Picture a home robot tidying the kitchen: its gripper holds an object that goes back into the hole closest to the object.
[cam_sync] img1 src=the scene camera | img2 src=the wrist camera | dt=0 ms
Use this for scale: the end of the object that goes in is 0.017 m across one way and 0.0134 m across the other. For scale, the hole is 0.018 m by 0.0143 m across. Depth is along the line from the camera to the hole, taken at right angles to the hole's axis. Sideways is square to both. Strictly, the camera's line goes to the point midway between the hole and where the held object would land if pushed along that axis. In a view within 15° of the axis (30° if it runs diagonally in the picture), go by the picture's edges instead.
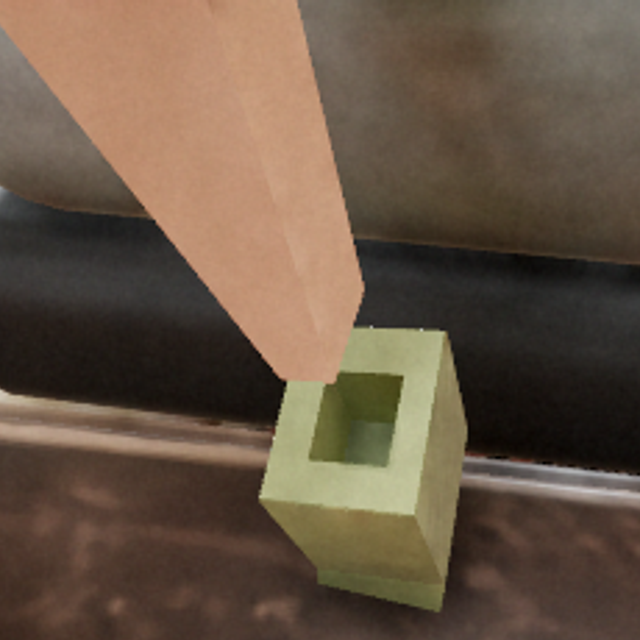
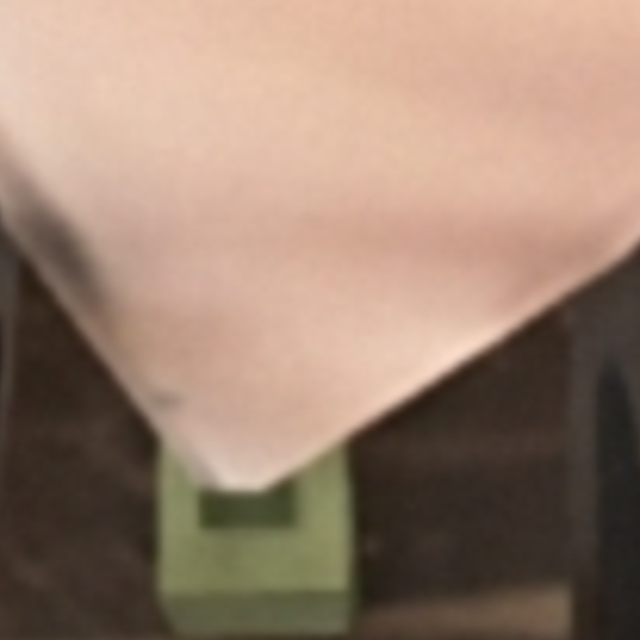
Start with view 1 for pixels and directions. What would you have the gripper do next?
Tilt the object's rear end 7 degrees nearer to the camera, pivoting on its leading end. Turn it 3 degrees anticlockwise, as seen from its rear end. Move the object 0.8 mm to the left. Then slide it straight in.
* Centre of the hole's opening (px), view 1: [356, 417]
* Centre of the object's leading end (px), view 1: [323, 333]
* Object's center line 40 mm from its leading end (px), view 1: [213, 111]
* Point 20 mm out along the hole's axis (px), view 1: [329, 360]
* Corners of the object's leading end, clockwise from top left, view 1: [312, 288], [365, 289], [335, 383], [280, 379]
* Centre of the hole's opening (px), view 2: [247, 468]
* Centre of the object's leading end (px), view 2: [234, 426]
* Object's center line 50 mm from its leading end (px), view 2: [251, 357]
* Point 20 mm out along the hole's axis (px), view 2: [241, 436]
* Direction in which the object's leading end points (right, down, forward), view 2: [-0.06, 0.30, 0.95]
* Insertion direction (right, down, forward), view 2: [0.02, 0.39, 0.92]
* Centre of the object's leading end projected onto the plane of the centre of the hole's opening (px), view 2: [242, 470]
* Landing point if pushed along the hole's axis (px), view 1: [360, 415]
